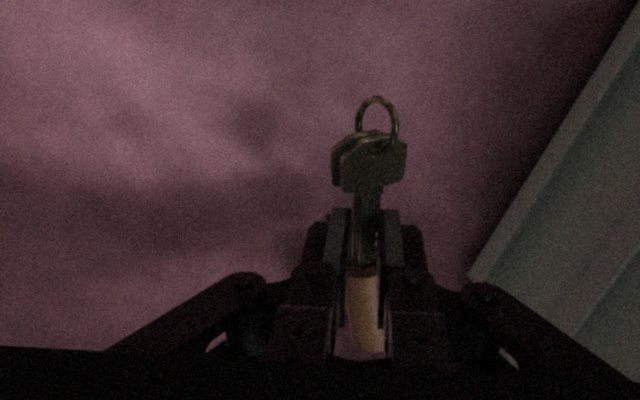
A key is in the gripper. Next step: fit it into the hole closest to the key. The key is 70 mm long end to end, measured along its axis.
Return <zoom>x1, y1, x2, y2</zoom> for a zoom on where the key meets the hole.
<zoom>300, 170, 430, 300</zoom>
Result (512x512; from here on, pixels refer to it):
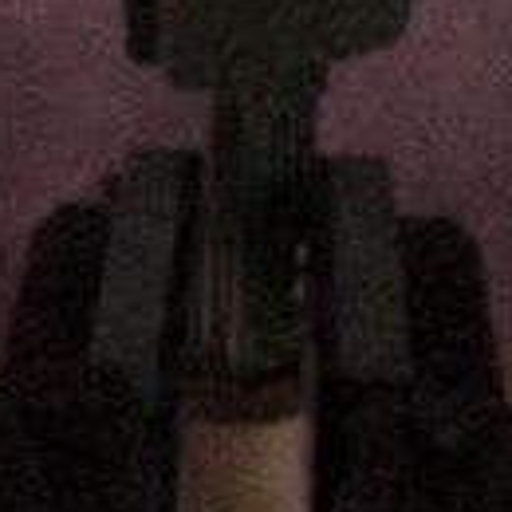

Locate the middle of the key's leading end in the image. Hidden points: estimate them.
(247, 348)

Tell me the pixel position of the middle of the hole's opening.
(258, 363)

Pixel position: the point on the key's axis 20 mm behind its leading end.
(254, 211)

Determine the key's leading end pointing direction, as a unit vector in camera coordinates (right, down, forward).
[0.03, 0.66, 0.75]

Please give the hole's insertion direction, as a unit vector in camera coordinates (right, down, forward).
[0.15, 0.86, 0.48]

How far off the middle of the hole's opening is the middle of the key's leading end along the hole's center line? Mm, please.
4 mm

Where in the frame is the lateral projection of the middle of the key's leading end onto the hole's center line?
(253, 326)

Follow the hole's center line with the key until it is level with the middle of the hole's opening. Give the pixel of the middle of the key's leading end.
(252, 385)

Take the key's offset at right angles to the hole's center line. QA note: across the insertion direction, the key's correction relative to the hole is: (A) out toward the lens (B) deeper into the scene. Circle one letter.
B

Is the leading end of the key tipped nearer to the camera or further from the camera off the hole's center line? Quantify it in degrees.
20° further

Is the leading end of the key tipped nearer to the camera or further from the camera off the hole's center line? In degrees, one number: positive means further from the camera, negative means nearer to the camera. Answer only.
20

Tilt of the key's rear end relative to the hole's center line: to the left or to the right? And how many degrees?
6° right
